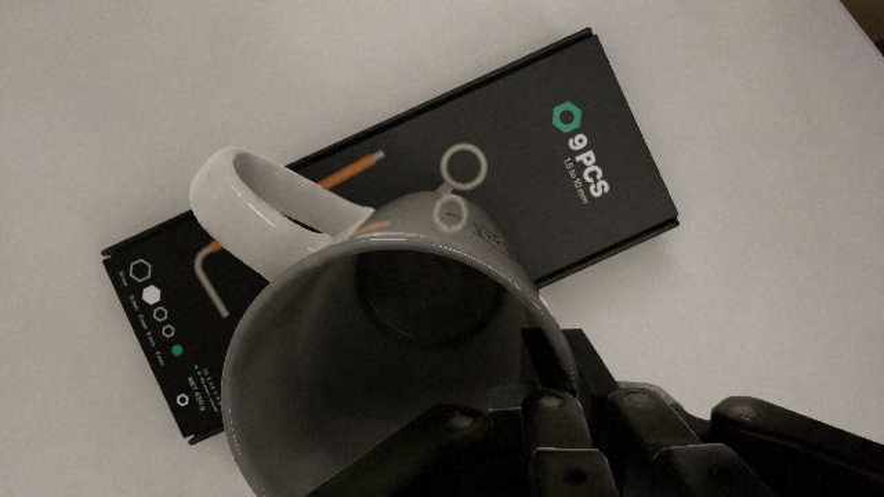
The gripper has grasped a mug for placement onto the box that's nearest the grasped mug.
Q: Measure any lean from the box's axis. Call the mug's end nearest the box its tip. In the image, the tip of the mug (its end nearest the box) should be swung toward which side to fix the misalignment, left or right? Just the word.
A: left
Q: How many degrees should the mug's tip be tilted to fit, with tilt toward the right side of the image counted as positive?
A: -2°
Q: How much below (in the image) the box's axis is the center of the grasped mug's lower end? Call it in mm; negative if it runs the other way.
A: +14.4
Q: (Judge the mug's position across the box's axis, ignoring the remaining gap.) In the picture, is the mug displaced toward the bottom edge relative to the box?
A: Yes
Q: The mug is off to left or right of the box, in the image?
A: Right
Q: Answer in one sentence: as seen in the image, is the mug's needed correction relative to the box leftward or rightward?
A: Its needed correction is leftward.
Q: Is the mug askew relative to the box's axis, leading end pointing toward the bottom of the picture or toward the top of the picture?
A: Up
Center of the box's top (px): (389, 238)
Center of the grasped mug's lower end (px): (431, 271)
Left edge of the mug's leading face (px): (350, 270)
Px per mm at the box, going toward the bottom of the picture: 2.2
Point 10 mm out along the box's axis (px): (386, 238)
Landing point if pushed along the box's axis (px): (432, 270)
